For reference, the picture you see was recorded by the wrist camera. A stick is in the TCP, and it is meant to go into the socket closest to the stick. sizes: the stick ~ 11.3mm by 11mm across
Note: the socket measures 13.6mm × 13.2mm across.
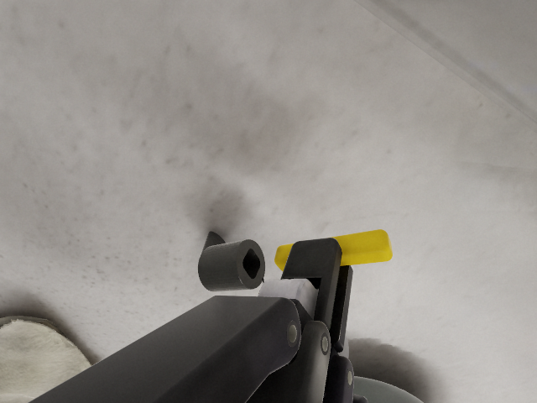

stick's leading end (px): (278, 259)
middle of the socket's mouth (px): (251, 263)
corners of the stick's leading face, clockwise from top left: (275, 244), (284, 256), (281, 273), (271, 262)
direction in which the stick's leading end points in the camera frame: [-0.84, 0.22, 0.49]
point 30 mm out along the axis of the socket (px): (302, 257)
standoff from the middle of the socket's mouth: 17 mm
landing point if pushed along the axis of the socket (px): (251, 262)
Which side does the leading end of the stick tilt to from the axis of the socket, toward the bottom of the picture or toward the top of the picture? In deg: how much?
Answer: 0°
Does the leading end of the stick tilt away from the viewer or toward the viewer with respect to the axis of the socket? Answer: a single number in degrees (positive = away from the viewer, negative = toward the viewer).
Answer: 0
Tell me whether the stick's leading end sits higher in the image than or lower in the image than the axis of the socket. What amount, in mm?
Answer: 0 mm
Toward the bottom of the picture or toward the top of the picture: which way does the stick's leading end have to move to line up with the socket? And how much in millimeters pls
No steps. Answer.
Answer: 0 mm
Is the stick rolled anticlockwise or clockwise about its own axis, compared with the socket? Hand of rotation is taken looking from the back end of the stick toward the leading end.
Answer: anticlockwise
